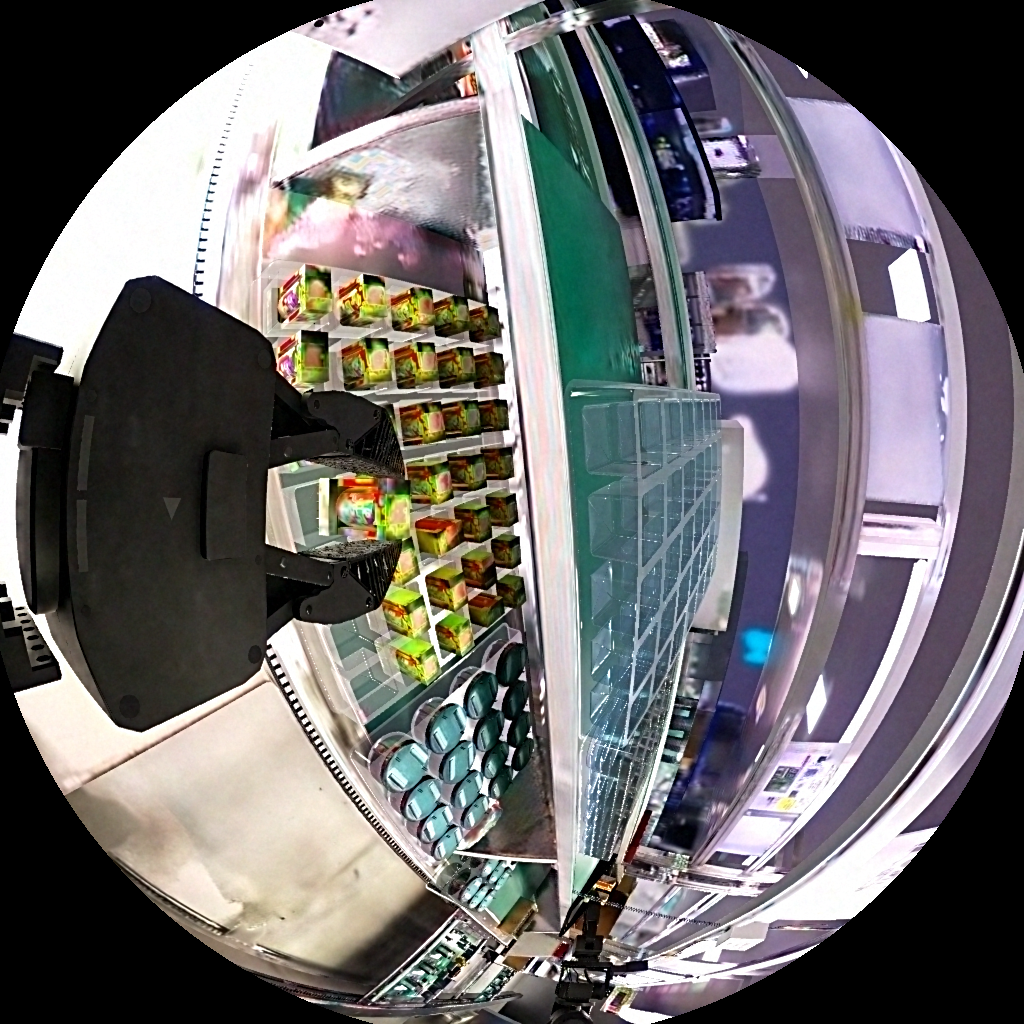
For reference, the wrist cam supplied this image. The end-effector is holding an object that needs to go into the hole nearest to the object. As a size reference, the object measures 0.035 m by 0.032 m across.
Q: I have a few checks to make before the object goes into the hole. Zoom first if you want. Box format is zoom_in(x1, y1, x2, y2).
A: zoom_in(250, 440, 430, 620)
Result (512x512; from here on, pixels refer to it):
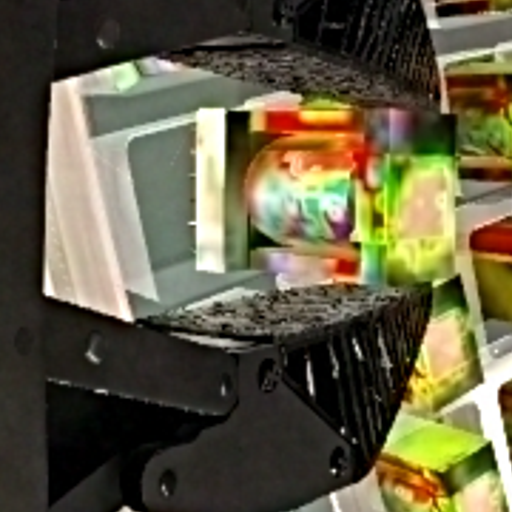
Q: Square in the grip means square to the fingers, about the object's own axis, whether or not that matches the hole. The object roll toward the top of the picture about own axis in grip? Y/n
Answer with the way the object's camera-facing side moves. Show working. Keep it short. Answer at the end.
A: Across its leading end, its midline runs from (244, 246) to (245, 127)
Square in the fingers, that would run from (242, 247) to (247, 127)
So it's rolled about 2° toward the bottom of the picture
Final answer: no
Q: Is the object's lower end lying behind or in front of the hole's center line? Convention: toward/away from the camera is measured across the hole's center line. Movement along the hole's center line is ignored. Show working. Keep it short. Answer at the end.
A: Leading end at (244, 187), hole at (215, 203)
Gap along the axis ≈ 18.3 mm
Pushed straight in, it lands at (206, 183)
Its miss has a component of 10.8 px toward the viewer
Scale that way ≈ 3.67 px/mm
Offset = 10.8 / 3.67 = 2.9 mm
Final answer: in front
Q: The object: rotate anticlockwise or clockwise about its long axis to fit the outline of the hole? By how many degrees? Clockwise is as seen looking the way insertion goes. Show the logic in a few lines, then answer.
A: Across its leading end, its midline runs from (244, 246) to (245, 127)
Matched to the hole, that would run from (254, 244) to (235, 128)
So it's rolled about 14° clockwise
Final answer: anticlockwise, 14°
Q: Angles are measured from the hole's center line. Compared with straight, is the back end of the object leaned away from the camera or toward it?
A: Away from the camera
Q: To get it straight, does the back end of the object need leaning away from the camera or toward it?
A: Toward the camera
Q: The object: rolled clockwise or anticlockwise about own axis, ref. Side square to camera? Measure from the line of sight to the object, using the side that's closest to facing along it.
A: anticlockwise
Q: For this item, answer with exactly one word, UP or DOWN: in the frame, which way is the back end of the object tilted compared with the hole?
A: UP
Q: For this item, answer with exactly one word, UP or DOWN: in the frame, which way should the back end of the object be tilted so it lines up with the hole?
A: DOWN
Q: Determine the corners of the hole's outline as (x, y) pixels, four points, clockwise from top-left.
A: (123, 137), (270, 100), (300, 261), (161, 312)
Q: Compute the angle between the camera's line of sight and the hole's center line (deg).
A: 28°
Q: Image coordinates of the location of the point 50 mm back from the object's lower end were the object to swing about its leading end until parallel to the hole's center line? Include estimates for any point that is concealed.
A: (379, 199)
